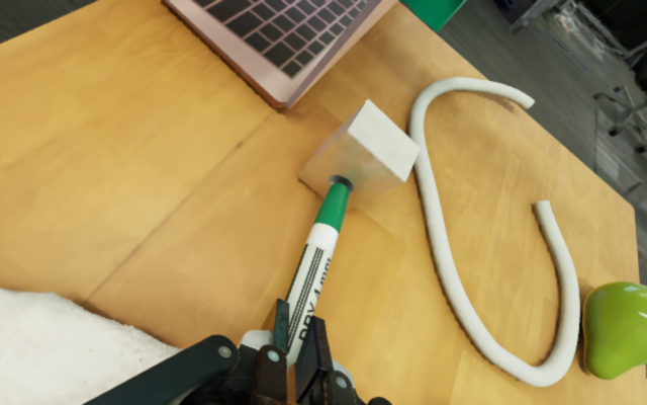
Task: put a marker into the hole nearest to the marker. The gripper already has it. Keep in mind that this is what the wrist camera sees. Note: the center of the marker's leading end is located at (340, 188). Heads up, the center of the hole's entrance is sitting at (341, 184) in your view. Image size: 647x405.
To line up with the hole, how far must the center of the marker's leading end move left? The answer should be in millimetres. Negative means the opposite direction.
0.6
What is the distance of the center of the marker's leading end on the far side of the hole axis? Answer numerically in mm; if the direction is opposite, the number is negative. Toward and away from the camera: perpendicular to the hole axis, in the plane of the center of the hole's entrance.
1.6
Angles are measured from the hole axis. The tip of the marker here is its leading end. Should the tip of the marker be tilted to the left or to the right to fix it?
The tip should be tilted to the right.
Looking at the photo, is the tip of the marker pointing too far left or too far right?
It's pointing too far left.
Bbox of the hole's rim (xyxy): [329, 175, 353, 194]
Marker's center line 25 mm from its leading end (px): (329, 218)
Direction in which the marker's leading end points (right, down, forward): [0.32, -0.80, 0.50]
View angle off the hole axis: 55 degrees
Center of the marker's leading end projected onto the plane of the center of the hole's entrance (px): (341, 186)
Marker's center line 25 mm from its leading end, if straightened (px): (324, 216)
